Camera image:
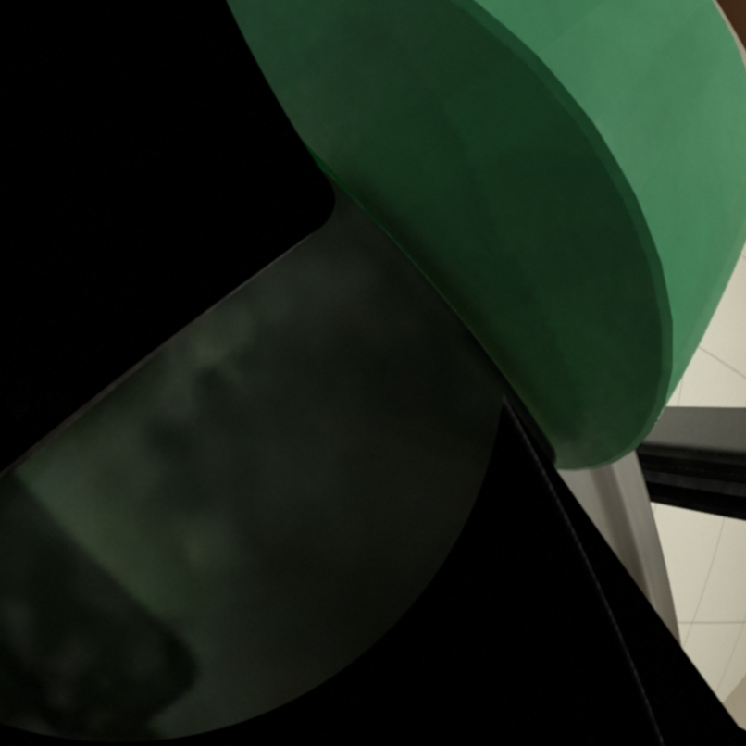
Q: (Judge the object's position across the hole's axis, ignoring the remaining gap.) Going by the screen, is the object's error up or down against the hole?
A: The error is down on the screen.
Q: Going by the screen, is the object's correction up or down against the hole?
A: The correction is up on the screen.
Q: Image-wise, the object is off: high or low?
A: Low
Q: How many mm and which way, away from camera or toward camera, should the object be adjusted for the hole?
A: 4.9 mm away from the camera.
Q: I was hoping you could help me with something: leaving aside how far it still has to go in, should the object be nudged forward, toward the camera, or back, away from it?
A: back
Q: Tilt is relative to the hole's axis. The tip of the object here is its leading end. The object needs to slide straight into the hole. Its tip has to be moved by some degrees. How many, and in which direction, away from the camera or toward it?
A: 3 degrees, toward the camera.
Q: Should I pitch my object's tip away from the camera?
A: No.
